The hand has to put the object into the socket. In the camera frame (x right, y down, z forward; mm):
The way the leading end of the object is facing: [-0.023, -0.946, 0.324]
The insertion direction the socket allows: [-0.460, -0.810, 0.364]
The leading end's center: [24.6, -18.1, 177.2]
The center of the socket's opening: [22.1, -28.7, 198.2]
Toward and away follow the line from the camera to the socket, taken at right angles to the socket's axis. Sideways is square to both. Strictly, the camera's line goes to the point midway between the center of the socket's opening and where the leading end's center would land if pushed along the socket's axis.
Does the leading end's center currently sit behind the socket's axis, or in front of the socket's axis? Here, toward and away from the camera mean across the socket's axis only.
In front

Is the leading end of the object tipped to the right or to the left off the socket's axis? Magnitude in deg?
Right, 26 degrees

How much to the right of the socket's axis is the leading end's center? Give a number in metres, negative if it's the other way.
0.000
